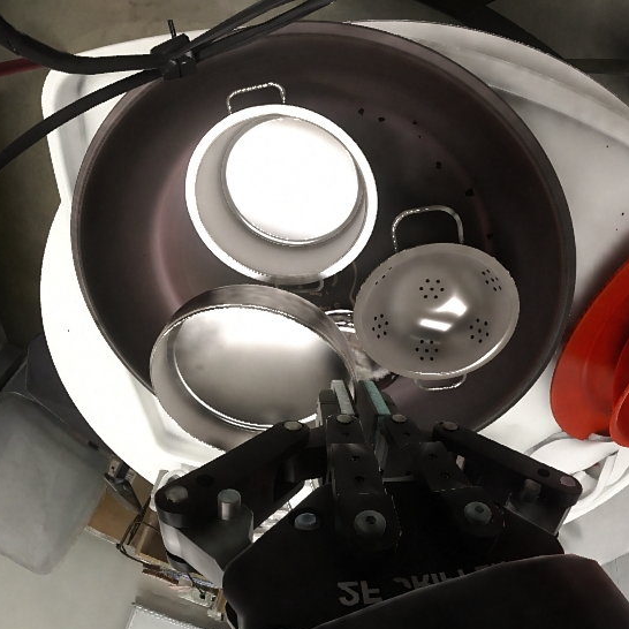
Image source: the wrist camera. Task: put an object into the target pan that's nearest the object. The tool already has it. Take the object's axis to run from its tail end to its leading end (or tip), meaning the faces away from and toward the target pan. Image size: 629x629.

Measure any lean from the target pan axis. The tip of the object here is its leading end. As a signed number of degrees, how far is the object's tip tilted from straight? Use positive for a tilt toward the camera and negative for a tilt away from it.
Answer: -8°
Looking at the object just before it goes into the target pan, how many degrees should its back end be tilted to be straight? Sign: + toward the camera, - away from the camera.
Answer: -8°
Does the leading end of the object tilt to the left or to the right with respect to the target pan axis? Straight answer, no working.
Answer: left
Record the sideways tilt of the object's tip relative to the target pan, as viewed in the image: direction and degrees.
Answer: Left, 5°
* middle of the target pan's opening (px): (300, 330)
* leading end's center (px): (256, 368)
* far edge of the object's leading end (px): (241, 424)
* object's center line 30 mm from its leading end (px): (245, 412)
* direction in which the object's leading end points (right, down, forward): [0.11, -0.56, 0.82]
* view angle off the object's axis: 42°
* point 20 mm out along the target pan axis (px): (293, 355)
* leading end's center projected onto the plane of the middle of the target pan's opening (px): (272, 324)
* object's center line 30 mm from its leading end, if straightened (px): (238, 416)
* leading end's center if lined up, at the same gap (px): (287, 374)
